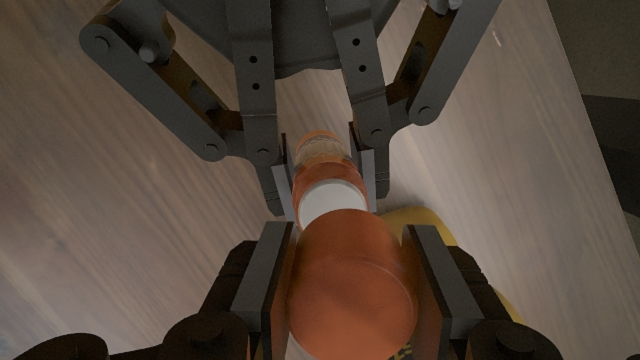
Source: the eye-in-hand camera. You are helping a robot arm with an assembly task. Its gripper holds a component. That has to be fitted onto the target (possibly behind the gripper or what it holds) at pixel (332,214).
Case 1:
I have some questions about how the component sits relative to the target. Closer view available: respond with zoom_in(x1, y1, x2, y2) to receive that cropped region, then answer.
zoom_in(290, 110, 510, 330)
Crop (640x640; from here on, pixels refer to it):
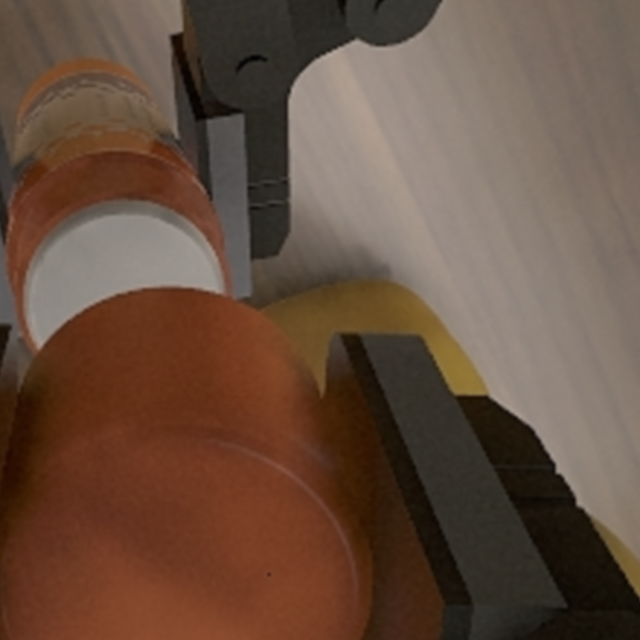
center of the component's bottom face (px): (168, 429)
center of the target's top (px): (124, 303)
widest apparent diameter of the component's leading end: 309 px
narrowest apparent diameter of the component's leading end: 276 px
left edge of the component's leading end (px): (18, 454)
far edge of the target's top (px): (143, 395)
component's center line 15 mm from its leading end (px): (174, 522)
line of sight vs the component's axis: 28°
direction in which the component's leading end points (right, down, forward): [0.04, -0.29, 0.96]
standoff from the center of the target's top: 28.8 mm
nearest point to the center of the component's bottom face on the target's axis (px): (145, 415)
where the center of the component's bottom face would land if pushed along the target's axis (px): (143, 315)
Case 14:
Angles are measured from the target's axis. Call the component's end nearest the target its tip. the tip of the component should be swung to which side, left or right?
left
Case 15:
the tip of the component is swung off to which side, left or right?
right
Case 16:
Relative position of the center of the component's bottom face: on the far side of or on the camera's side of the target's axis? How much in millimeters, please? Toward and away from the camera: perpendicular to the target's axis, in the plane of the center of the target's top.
far side, 1.8 mm
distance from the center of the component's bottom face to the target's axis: 2.5 mm
